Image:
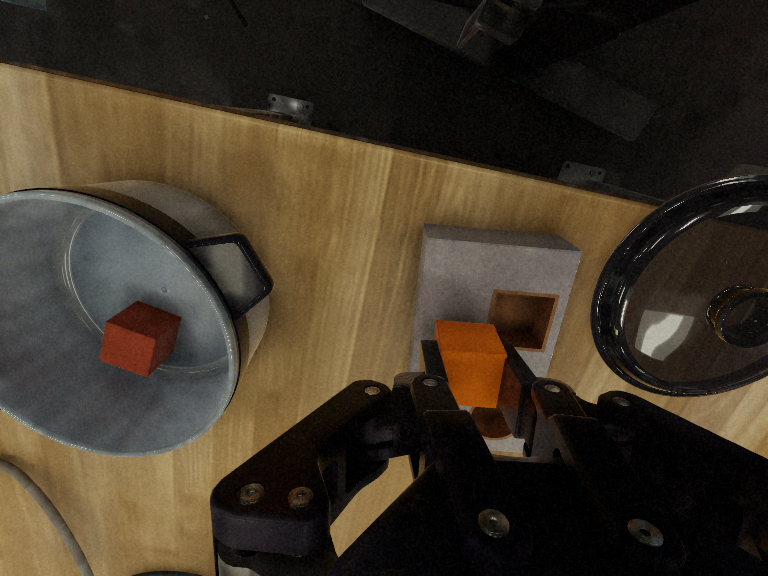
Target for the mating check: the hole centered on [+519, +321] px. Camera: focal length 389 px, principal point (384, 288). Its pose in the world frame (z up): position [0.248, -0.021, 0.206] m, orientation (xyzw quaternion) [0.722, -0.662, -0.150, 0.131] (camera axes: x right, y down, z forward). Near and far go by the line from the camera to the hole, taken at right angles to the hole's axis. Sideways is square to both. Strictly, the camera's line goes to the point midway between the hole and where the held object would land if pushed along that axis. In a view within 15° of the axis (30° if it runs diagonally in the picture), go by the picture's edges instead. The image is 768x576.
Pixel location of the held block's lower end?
(460, 346)
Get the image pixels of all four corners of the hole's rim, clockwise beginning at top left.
(496, 292), (555, 298), (541, 349), (485, 344)
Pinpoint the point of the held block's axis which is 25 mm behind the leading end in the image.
(469, 378)
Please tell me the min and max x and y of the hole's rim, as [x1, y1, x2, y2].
[485, 292, 555, 349]
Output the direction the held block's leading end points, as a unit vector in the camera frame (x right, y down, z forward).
[0.05, -0.38, 0.92]
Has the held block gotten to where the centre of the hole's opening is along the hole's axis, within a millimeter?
No
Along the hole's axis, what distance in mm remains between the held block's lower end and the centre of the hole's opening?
10 mm
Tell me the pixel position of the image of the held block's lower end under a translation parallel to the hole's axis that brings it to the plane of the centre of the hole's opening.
(458, 336)
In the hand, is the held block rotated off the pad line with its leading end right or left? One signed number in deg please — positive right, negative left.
0.6
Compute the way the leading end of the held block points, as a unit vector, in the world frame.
[-0.01, 0.00, -1.00]
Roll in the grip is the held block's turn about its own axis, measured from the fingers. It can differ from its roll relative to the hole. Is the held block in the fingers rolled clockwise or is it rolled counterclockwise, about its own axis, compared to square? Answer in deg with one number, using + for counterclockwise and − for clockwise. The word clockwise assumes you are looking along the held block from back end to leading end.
-1.6
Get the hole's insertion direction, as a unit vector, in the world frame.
[0.00, 0.00, -1.00]
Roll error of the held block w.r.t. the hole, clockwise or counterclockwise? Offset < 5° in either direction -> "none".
none
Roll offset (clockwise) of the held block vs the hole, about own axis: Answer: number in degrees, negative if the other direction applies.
-1.0
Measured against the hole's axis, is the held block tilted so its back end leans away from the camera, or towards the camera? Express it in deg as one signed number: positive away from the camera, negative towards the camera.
-0.4
